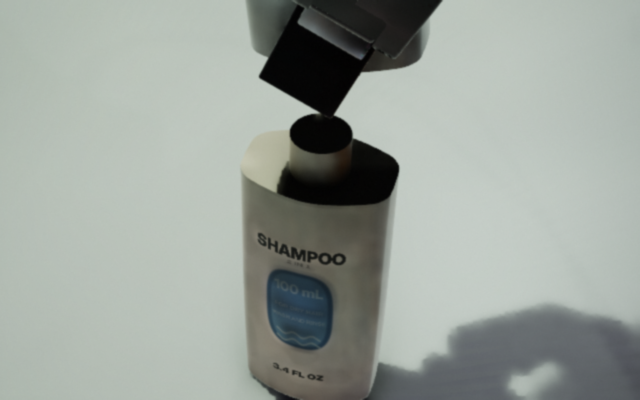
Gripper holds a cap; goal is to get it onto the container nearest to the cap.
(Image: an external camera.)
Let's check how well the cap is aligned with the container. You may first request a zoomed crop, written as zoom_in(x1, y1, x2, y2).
zoom_in(180, 0, 450, 270)
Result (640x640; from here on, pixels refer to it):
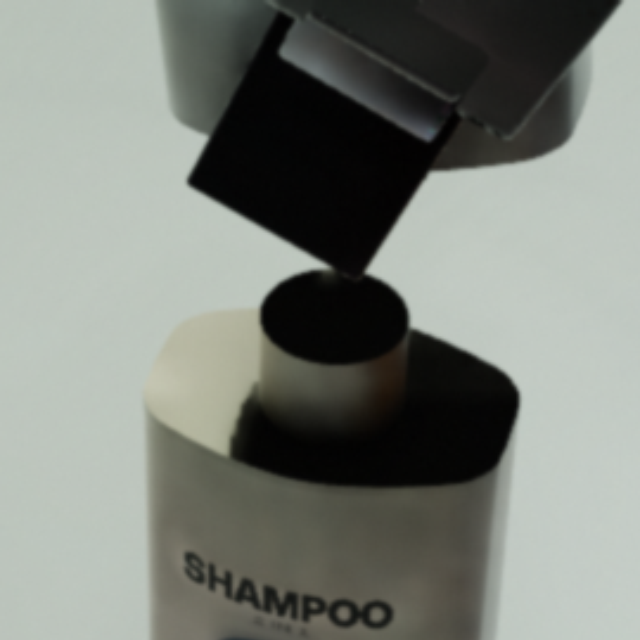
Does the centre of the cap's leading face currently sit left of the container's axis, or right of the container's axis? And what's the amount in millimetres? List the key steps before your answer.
Leading end at (379, 87), container at (334, 315)
Gap along the axis ≈ 35.3 mm
Pushed straight on, it lands at (368, 333)
Its miss has a component of 34.4 px right
Scale that way ≈ 8.39 px/mm
Offset = 34.4 / 8.39 = 4.1 mm
So: 4.1 mm right
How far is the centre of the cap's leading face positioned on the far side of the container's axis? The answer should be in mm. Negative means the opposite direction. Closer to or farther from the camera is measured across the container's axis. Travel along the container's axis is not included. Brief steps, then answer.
Leading end at (379, 87), container at (334, 315)
Gap along the axis ≈ 35.3 mm
Pushed straight on, it lands at (368, 333)
Its miss has a component of 17.2 px toward the camera
Scale that way ≈ 5.44 px/mm
Offset = 17.2 / 5.44 = 3.2 mm
So: -3.2
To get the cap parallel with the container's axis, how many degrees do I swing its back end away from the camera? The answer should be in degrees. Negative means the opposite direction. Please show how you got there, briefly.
If it were straight, the cap would be seen about 55° from end-on
It's seen about 56° from end-on
Its back end leans 56 - 55 = 1° away from the camera, so its leading end points toward the camera
So: -1
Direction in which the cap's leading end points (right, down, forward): [0.07, 0.74, 0.67]
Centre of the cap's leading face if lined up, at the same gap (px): (342, 69)
